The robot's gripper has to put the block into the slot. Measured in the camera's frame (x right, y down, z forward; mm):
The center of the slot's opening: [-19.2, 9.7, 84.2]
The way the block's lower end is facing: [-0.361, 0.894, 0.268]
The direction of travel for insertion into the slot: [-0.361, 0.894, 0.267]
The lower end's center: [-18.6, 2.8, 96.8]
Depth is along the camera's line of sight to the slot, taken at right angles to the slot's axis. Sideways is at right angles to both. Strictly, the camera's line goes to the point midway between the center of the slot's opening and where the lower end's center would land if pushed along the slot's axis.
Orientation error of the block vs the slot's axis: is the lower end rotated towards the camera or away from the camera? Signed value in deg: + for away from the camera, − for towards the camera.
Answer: 0
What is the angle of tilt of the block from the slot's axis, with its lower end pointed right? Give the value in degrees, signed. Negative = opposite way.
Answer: 0
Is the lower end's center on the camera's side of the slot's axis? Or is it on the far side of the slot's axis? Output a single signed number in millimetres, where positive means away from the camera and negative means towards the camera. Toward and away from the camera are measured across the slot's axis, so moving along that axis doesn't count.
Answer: 14
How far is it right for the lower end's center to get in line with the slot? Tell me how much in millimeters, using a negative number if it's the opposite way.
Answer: 0
